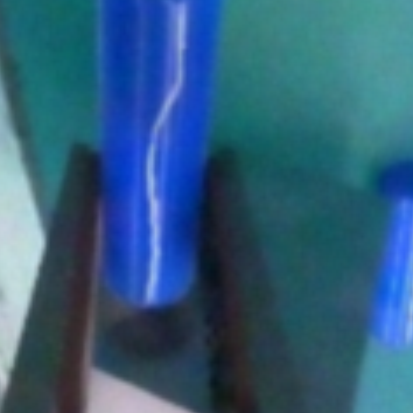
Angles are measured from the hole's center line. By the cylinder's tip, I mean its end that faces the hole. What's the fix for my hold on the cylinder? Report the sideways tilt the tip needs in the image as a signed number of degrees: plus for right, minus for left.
-3°
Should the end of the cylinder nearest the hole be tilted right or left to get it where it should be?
left
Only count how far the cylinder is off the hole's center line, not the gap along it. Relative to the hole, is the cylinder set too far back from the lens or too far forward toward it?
Too far back from the lens, 2.8 mm.
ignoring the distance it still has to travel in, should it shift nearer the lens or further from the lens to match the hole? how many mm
nearer the lens, 2.8 mm
